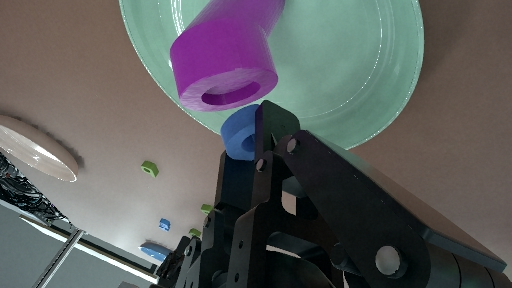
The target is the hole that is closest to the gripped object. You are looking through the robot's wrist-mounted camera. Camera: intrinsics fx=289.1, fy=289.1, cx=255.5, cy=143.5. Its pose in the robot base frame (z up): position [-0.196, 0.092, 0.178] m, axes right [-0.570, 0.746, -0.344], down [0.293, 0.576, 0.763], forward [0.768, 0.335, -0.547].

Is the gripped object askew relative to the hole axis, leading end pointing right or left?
Left

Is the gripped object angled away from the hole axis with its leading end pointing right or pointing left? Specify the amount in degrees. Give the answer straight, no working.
Left, 6 deg

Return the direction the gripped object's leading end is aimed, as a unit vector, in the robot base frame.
[0.37, -0.51, -0.78]

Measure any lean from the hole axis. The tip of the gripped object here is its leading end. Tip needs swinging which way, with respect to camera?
Toward the camera.

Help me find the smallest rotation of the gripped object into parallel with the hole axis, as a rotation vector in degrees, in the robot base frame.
[-9, 16, -15]

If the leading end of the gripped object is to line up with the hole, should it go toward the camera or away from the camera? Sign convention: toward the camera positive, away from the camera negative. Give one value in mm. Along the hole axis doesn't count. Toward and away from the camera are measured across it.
2

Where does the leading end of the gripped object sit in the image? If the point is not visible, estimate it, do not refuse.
(247, 125)

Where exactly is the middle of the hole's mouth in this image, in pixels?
(230, 93)

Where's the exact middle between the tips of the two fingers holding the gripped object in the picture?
(257, 135)

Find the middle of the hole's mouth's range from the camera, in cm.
16.0 cm

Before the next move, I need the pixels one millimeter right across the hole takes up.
1.8

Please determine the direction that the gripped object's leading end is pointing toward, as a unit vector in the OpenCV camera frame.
[-0.32, -0.78, 0.54]

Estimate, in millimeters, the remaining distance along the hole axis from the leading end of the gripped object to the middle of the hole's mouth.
20 mm

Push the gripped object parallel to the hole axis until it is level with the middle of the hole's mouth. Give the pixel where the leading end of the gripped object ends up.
(239, 92)

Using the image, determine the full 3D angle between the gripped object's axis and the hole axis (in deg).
23 deg
